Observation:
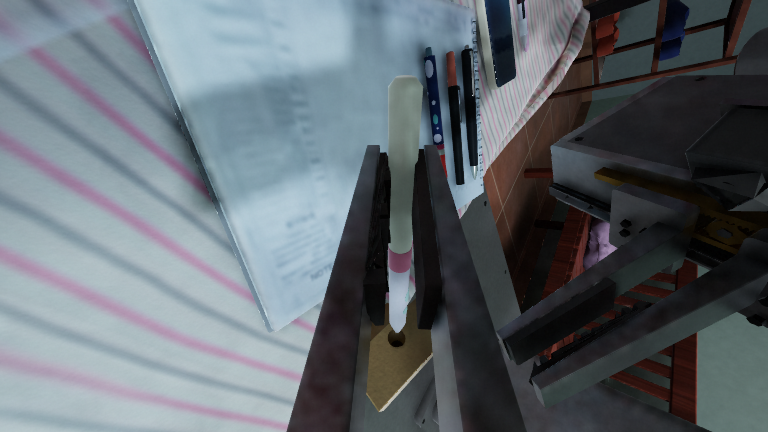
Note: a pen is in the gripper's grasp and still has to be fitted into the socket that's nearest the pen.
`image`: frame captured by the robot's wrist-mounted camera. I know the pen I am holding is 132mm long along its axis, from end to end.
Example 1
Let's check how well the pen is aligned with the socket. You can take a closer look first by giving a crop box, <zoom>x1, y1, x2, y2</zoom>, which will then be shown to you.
<zoom>350, 280, 450, 380</zoom>
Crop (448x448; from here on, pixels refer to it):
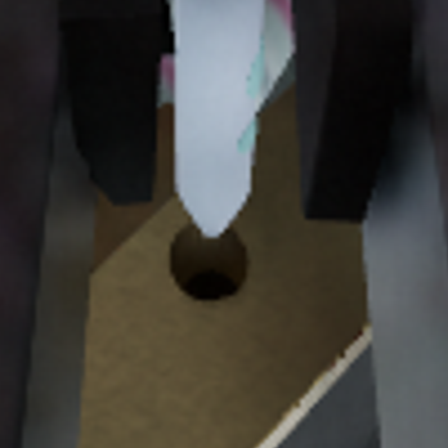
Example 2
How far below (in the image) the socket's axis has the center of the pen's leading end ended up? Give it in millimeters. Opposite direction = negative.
0
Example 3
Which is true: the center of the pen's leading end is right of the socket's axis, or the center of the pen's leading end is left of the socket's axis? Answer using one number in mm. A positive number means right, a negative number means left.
1
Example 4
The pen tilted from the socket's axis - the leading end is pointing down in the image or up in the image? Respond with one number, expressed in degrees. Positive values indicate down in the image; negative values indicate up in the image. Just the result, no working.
11
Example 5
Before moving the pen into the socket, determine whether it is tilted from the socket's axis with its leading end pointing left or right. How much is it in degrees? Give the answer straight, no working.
Left, 2°
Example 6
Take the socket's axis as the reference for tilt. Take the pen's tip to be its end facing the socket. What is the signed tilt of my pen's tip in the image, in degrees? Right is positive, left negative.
-2°
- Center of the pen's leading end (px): (211, 225)
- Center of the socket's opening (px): (208, 260)
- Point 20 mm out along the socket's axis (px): (206, 227)
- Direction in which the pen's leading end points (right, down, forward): [0.02, 0.75, 0.66]
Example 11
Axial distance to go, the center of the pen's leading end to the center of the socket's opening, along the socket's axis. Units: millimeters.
Unclear from nearly end-on: probably 13 to 32 mm. A side view would settle it.
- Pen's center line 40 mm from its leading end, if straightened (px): (207, 131)
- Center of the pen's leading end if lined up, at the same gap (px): (206, 226)
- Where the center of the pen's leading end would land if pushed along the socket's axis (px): (213, 259)
